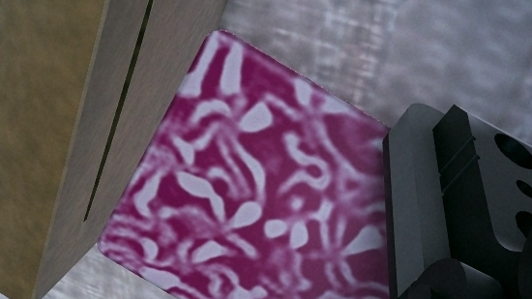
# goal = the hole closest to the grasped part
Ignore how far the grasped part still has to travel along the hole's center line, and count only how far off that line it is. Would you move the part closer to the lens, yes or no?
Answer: No
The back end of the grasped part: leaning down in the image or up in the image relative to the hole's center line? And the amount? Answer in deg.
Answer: down, 0.5°
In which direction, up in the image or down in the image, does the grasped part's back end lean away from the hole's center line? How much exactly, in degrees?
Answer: down, 0.5°
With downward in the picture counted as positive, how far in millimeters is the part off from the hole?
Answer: +4 mm
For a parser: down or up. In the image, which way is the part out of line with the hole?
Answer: down
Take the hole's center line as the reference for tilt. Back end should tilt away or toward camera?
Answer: toward
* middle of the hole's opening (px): [119, 110]
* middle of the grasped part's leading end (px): [145, 149]
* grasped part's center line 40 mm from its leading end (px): [340, 263]
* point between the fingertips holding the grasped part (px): [346, 274]
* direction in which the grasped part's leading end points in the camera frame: [-0.86, -0.51, -0.07]
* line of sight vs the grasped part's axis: 87.1°
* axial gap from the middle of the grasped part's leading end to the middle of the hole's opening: 0.010 m
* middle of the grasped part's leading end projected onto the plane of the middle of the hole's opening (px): [98, 122]
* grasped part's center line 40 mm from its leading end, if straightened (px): [347, 266]
